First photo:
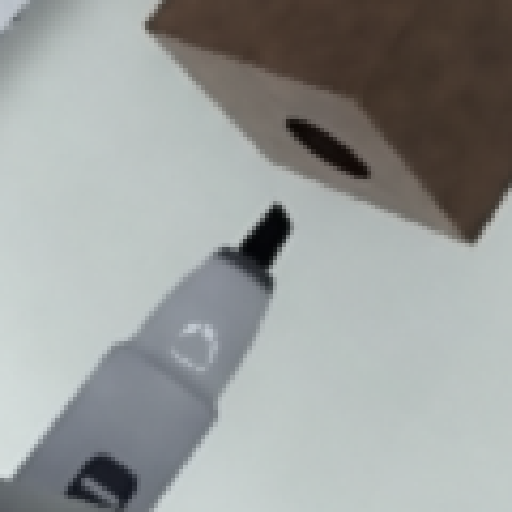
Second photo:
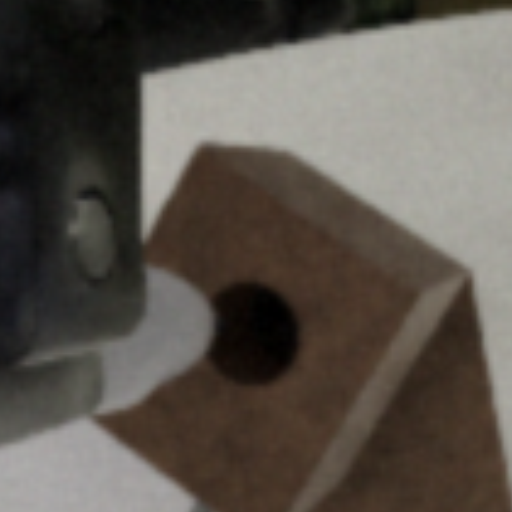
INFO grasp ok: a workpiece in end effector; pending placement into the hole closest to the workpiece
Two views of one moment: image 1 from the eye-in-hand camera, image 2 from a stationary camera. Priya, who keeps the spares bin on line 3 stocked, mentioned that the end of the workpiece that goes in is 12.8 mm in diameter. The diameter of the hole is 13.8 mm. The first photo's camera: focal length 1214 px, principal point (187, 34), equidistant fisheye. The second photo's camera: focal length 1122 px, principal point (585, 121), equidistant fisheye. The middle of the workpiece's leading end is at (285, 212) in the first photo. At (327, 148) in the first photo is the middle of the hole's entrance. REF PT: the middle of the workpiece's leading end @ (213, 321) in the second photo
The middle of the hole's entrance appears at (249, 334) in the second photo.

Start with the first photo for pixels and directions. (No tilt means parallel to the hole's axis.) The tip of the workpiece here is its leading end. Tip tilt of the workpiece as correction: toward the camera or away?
As correction, the tip should be tilted 5° toward the camera.
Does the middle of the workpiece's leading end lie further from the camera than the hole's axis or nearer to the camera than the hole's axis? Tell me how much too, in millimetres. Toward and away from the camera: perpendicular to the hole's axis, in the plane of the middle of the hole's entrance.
3 mm nearer
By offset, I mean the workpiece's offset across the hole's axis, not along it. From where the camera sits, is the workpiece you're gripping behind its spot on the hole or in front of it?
In front
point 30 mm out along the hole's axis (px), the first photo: (200, 331)
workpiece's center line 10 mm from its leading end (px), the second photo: (177, 323)
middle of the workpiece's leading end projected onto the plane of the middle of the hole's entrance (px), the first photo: (332, 145)
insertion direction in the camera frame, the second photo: [0.06, 0.05, 1.00]
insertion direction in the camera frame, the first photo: [0.58, -0.78, 0.25]
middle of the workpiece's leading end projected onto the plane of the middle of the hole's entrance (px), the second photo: (245, 311)
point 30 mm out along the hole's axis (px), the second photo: (150, 369)
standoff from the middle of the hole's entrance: 11 mm
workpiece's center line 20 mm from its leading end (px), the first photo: (198, 336)
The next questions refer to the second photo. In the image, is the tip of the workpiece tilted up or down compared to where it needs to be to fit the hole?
down
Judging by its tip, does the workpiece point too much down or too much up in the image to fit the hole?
down
